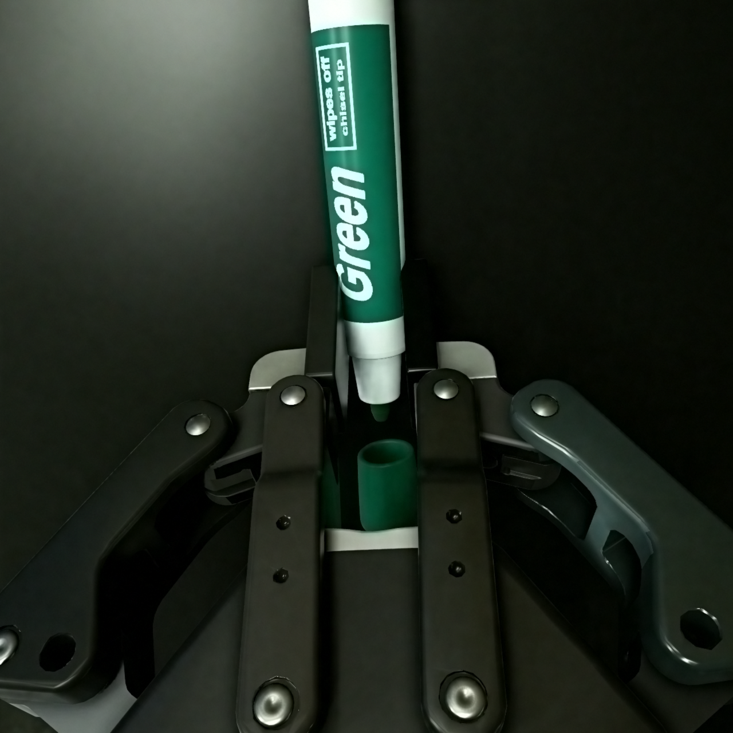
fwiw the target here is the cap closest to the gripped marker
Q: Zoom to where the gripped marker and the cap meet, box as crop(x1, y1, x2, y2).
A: crop(260, 240, 550, 530)
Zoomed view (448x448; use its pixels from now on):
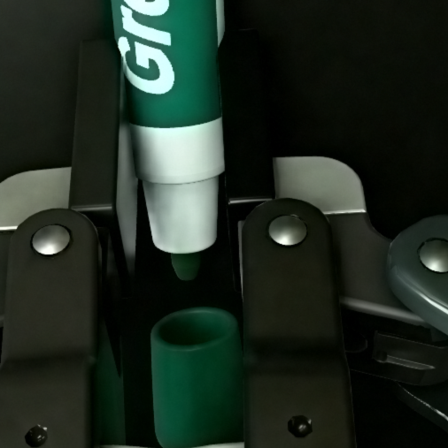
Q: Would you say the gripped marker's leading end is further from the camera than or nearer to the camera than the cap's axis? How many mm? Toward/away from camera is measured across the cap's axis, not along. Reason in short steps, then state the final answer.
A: Leading end at (187, 277), cap at (193, 327)
Gap along the axis ≈ 11.7 mm
Pushed straight in, it lands at (196, 335)
Its miss has a component of 8.5 px nearer to the camera
Scale that way ≈ 2.66 px/mm
Offset = 8.5 / 2.66 = 3.2 mm
So: 3.2 mm nearer
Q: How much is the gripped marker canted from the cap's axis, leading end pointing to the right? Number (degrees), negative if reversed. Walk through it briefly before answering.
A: Leading end at (187, 277)
30 mm back along its center line: (175, 115)
If it were straight, that would be at (163, 115)
The difference has a component of 12.4 px to the right
At about 6.04 px/mm, that's 12.4 / 6.04 = 2.1 mm
Its tail end leans asin(2.1 / 30) = 4° that way, so its leading end points to the left
So: -4
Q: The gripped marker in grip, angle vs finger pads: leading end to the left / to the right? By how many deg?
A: 0 degrees
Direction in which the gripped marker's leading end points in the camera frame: [0.07, 0.93, 0.37]
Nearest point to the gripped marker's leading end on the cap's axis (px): (185, 269)
